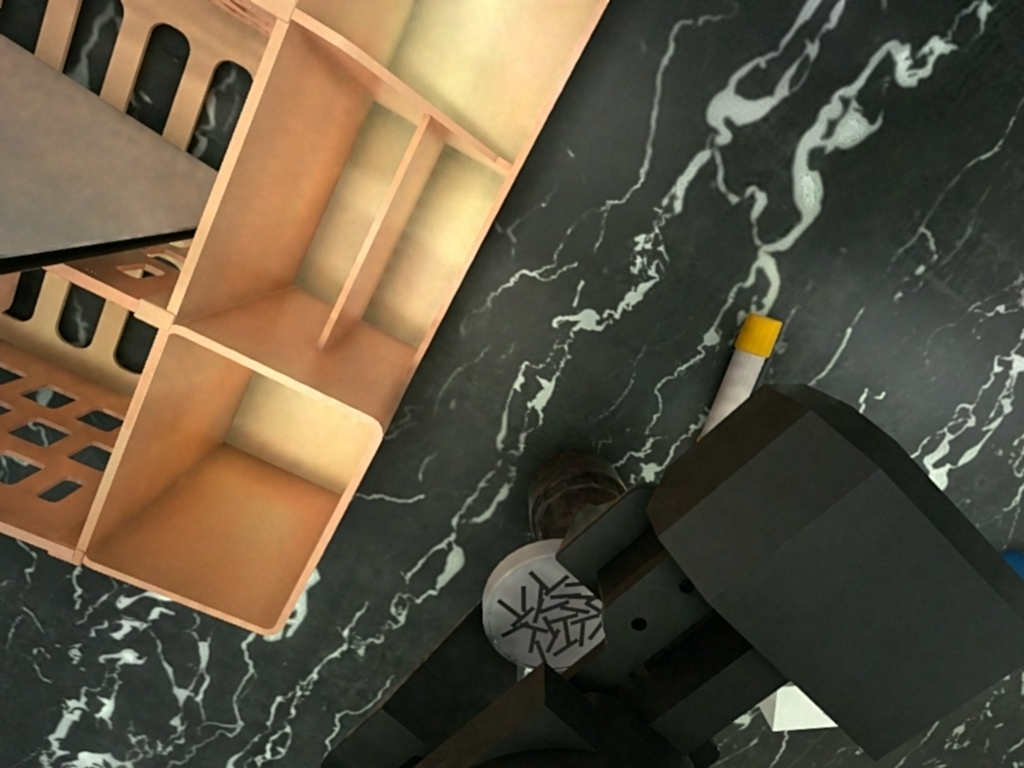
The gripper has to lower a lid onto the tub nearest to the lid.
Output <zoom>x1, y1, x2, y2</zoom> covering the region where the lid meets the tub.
<zoom>440, 450, 730, 740</zoom>
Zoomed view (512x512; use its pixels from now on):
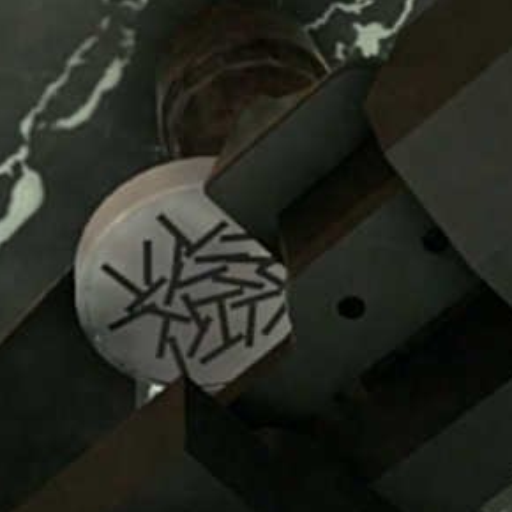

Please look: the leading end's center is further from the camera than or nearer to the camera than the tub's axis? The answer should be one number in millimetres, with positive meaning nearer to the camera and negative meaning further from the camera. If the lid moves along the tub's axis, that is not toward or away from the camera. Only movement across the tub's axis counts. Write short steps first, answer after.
Leading end at (201, 261), tub at (256, 137)
Gap along the axis ≈ 47.7 mm
Pushed straight on, it lands at (179, 125)
Its miss has a component of 28.3 px nearer to the camera
Scale that way ≈ 3.64 px/mm
Offset = 28.3 / 3.64 = 7.8 mm
Answer: 7.8

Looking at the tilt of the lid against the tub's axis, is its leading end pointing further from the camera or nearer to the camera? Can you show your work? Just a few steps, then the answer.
If it were straight, the lid would be seen about 40° from end-on
It's seen about 43° from end-on
Its back end leans 43 - 40 = 3° further from the camera, so its leading end points nearer to the camera
Answer: nearer

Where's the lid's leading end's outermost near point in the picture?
(175, 158)

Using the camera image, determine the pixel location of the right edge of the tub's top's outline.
(342, 118)

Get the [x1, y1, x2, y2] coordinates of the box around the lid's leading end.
[75, 155, 326, 358]

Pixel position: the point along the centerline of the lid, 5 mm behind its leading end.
(205, 281)

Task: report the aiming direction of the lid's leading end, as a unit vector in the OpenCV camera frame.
[-0.06, -0.34, 0.94]

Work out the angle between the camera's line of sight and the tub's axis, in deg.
34 degrees
